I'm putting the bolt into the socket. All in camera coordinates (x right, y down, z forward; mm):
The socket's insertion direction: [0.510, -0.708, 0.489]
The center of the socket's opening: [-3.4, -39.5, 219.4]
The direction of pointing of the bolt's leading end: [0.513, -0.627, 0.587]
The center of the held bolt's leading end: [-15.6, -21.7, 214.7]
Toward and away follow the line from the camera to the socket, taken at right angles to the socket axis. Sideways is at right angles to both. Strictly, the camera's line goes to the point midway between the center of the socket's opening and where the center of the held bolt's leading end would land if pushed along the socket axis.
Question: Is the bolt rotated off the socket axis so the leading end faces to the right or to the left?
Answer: right
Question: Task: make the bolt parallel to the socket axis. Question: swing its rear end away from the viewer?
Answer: yes
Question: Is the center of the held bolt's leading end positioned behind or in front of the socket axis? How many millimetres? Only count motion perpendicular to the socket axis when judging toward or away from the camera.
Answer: behind, 6.3 mm
